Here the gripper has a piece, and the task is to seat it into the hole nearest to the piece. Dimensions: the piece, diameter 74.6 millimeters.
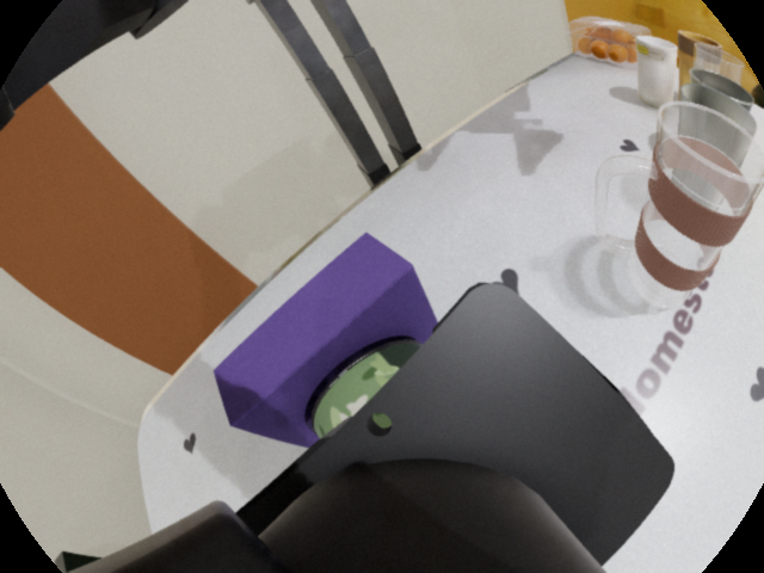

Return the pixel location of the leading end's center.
(374, 395)
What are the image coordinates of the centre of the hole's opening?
(368, 391)
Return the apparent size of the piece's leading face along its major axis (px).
139 px
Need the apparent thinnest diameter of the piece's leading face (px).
69 px
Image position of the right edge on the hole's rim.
(422, 348)
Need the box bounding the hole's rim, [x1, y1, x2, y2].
[305, 335, 422, 435]
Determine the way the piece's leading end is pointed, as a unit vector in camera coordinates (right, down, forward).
[-0.56, -0.46, 0.69]
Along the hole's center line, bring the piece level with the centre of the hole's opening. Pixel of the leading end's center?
(370, 390)
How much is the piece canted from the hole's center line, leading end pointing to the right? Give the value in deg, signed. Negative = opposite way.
0
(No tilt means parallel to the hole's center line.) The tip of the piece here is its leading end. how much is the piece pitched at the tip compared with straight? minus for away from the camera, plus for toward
-3°
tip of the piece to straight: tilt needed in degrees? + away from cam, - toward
-3°
